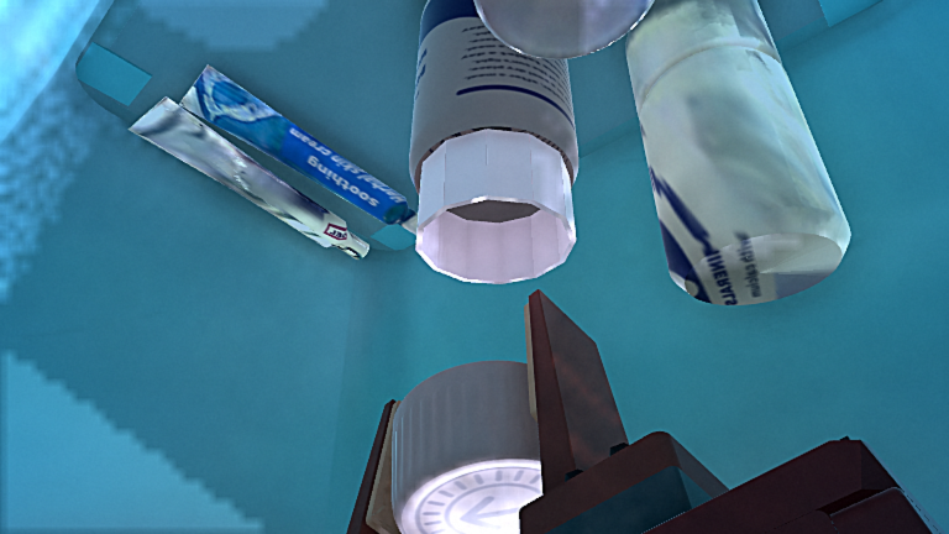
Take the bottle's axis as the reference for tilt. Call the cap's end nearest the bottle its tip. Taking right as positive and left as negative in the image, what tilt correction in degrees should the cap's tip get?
6°
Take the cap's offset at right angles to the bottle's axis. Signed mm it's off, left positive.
2.6 mm
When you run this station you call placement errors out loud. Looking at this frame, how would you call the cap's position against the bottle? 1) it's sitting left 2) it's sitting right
1
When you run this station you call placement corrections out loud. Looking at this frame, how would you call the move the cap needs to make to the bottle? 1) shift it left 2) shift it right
2
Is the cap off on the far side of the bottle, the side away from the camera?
Yes
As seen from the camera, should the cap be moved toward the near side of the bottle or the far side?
near
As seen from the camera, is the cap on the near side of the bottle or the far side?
far
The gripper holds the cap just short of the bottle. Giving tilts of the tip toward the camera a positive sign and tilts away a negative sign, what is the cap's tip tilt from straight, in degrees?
-21°
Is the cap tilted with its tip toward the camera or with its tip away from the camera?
It's tilted 21° with its tip away from the camera.
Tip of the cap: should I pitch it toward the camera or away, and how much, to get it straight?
Toward, 21°
